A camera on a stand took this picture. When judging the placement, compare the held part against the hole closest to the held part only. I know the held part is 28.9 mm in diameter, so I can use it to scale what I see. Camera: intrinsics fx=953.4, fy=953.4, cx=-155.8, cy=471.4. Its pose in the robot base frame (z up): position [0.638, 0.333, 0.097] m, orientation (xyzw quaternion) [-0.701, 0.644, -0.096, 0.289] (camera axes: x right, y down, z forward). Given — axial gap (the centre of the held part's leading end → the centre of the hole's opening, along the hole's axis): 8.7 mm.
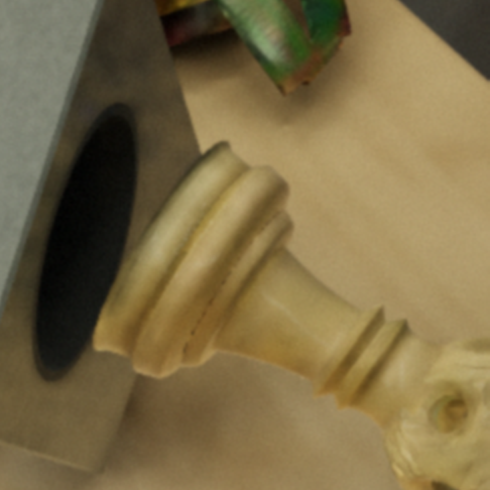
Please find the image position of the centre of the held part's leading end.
(160, 250)

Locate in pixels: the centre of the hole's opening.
(88, 248)

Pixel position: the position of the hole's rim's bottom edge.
(56, 371)

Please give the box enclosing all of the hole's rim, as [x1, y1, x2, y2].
[36, 115, 134, 371]

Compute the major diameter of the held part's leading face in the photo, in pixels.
247 px

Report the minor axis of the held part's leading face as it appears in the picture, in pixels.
47 px

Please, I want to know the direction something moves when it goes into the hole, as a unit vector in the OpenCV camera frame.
[-0.84, -0.30, 0.44]

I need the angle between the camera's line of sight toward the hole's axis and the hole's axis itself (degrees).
74°

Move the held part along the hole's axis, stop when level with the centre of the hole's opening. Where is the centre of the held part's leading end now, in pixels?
(94, 237)

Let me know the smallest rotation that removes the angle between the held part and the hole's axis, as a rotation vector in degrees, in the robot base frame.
[-11, 4, 12]

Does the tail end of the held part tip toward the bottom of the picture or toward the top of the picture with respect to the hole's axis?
Down

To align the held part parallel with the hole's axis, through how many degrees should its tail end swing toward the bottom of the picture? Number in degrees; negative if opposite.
-17

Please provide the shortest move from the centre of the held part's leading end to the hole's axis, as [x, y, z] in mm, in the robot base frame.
[-1.8, 0.7, -0.1]

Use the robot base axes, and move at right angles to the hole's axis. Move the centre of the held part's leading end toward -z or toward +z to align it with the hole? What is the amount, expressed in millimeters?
-z, 0.1 mm

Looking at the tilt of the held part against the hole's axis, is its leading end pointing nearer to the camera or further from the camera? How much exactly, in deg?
Nearer, 1°

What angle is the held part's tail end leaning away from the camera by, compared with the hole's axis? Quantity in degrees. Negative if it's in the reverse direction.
+1
